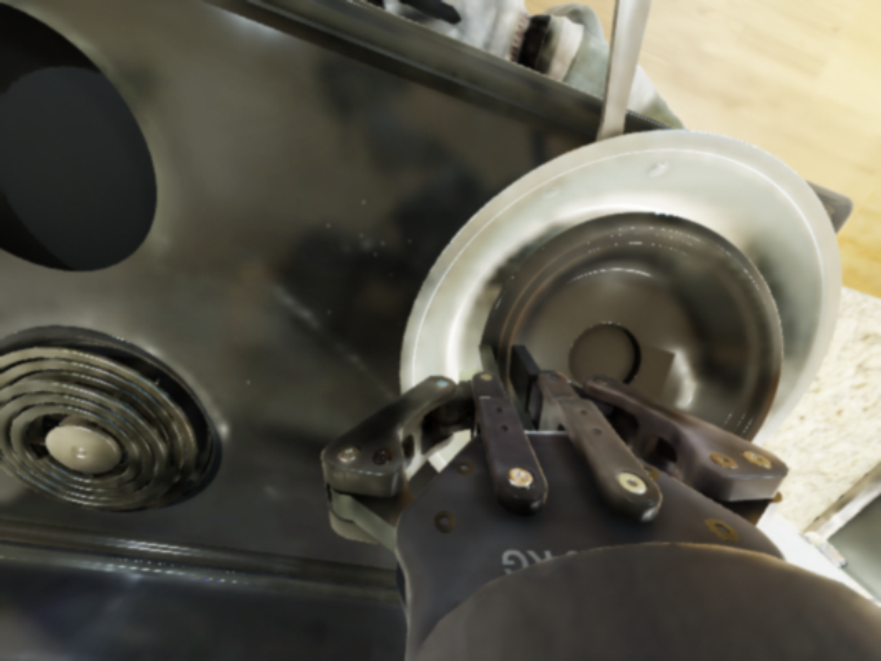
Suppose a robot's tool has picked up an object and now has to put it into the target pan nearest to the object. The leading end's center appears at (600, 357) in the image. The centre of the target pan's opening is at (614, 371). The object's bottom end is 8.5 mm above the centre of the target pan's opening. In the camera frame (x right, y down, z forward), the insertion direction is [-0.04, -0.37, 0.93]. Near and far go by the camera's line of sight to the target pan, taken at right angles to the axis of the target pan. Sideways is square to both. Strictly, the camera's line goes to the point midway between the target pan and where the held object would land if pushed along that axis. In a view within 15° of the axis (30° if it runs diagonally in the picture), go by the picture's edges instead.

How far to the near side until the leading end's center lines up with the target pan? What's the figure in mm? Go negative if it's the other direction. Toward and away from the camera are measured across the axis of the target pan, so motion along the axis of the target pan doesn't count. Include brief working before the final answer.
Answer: Leading end at (600, 357), target pan at (614, 371)
Gap along the axis ≈ 8.5 mm
Pushed straight in, it lands at (594, 352)
Its miss has a component of 27.1 px to the near side
Scale that way ≈ 1.12 px/mm
Offset = 27.1 / 1.12 = 24.2 mm
Answer: -24.2

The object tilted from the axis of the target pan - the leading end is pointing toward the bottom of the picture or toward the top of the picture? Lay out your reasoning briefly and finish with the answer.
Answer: Leading end at (600, 357)
30 mm back along its center line: (629, 367)
If it were straight, that would be at (627, 380)
The difference has a component of 11.4 px toward the top of the picture
At about 1.73 px/mm, that's 11.4 / 1.73 = 6.6 mm
Its rear end leans asin(6.6 / 30) = 13° that way, so its leading end points toward the bottom of the picture
Answer: Down

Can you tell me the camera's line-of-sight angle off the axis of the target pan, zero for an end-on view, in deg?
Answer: 43°

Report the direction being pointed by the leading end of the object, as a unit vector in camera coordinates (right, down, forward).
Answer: [-0.05, -0.11, 0.99]

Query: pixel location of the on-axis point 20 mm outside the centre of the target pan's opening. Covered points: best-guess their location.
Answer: (630, 385)
